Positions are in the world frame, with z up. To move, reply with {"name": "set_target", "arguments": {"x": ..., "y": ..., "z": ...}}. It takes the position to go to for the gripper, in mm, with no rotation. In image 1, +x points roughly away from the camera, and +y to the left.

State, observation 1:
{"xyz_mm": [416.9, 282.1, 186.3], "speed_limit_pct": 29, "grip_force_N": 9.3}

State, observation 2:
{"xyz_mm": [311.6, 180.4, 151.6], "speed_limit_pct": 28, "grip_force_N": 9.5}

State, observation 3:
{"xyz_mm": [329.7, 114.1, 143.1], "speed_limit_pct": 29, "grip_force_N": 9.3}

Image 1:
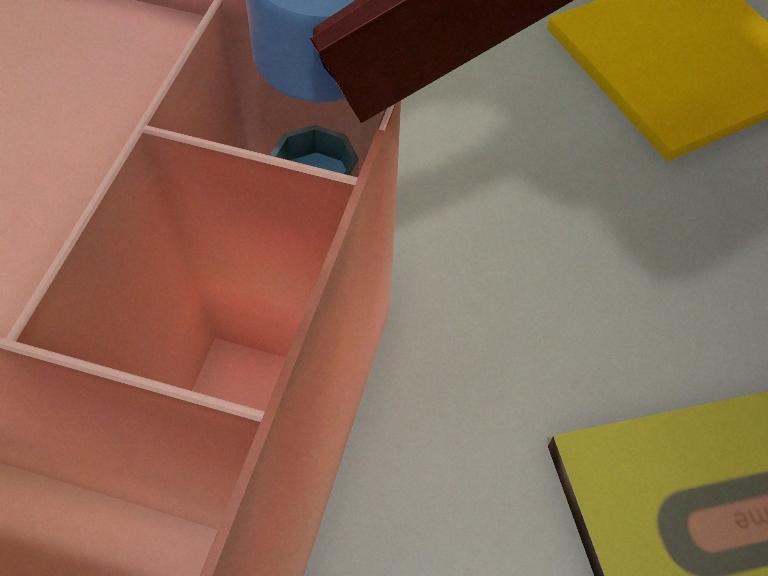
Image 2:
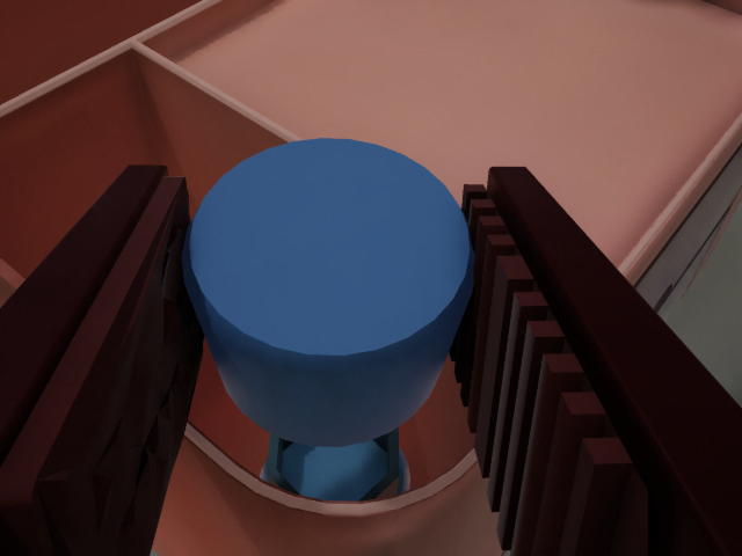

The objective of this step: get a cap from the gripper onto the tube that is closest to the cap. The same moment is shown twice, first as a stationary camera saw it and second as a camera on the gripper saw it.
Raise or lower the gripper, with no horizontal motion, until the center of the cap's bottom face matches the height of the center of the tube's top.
{"name": "set_target", "arguments": {"x": 329.7, "y": 114.1, "z": 114.3}}

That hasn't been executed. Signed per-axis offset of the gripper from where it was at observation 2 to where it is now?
[18.1, -66.3, -8.5]

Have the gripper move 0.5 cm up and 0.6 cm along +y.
{"name": "set_target", "arguments": {"x": 329.7, "y": 120.1, "z": 148.1}}
